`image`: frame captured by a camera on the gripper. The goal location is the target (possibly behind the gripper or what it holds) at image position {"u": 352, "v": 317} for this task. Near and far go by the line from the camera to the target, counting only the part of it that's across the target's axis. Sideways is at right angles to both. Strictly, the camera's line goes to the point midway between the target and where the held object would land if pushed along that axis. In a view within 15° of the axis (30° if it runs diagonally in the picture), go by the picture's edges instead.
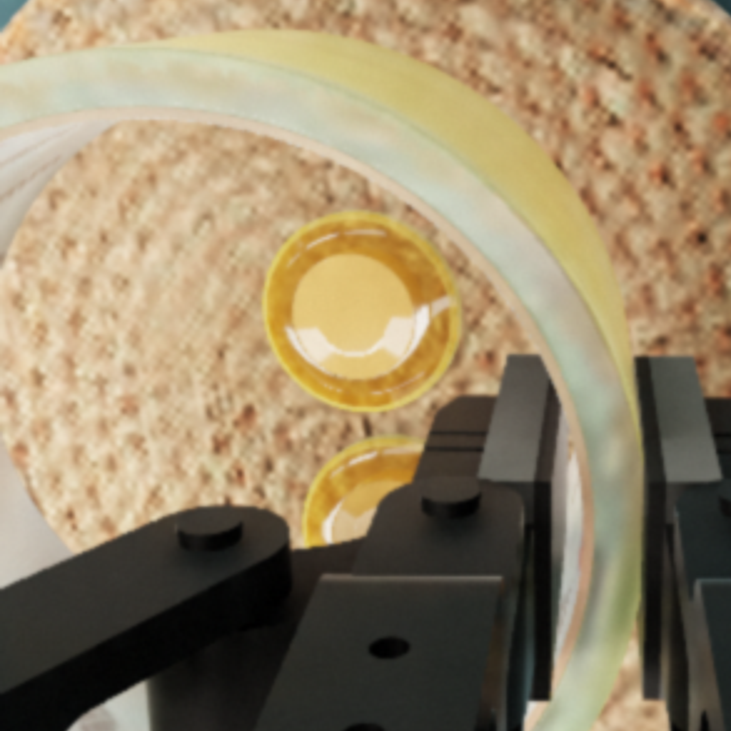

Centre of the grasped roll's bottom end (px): (289, 376)
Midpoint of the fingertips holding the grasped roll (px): (599, 460)
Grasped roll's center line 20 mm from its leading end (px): (253, 423)
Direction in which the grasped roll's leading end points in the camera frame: [-0.04, -0.22, 0.98]
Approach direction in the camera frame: [0.15, -0.19, 0.97]
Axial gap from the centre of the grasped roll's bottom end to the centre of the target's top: 22 mm
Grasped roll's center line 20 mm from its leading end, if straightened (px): (221, 418)
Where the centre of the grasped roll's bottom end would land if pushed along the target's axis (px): (349, 338)
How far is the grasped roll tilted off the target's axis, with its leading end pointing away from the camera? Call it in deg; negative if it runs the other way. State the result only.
8.5
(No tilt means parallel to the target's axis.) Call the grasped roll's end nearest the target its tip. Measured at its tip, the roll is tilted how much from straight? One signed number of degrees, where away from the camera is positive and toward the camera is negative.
+8.5°
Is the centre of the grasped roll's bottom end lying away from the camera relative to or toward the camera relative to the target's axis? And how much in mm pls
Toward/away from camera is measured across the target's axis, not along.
2 mm away
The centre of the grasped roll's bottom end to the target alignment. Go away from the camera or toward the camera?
Toward
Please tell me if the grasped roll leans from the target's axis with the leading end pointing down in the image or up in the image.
Up
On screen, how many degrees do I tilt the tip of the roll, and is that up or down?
6.8°, down
